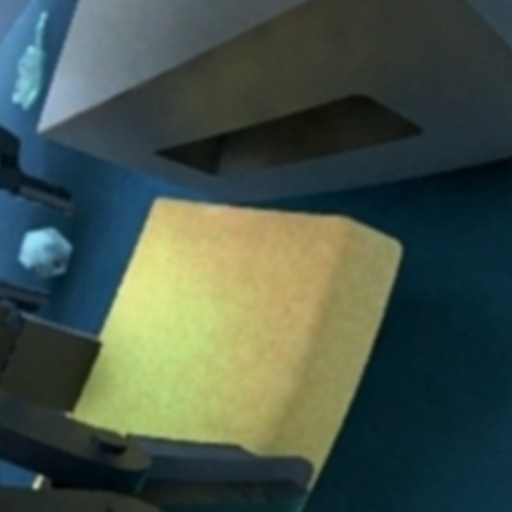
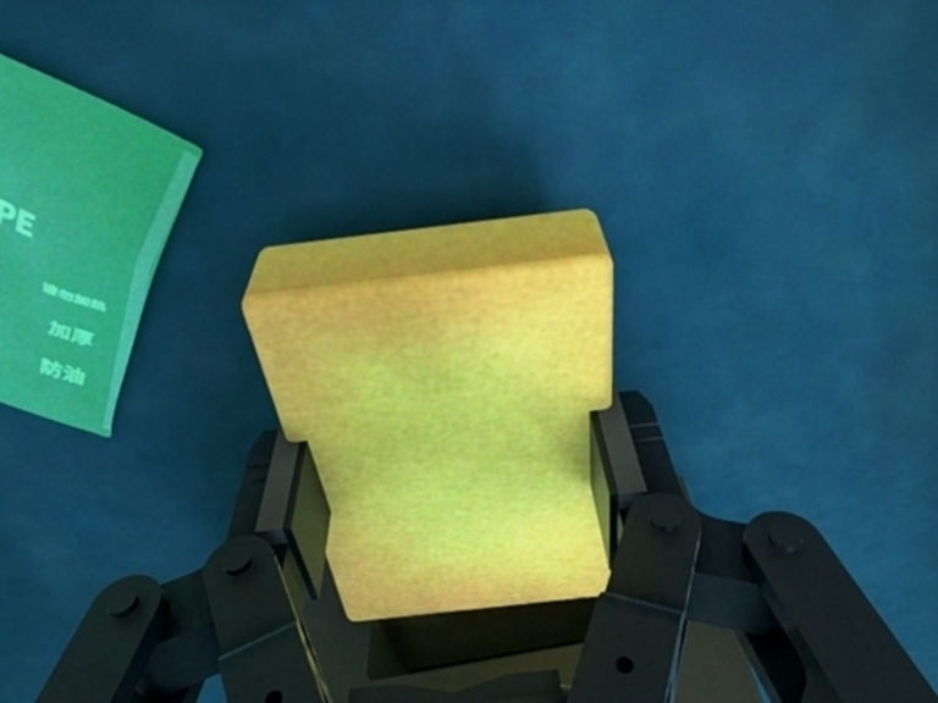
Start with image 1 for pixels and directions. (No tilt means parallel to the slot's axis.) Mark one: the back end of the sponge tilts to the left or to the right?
left
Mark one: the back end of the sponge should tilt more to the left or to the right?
right
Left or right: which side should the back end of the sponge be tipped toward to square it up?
Right
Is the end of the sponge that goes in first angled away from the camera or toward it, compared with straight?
toward
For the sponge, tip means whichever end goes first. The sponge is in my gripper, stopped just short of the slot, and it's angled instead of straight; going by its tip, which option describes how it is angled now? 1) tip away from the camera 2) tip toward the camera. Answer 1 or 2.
2
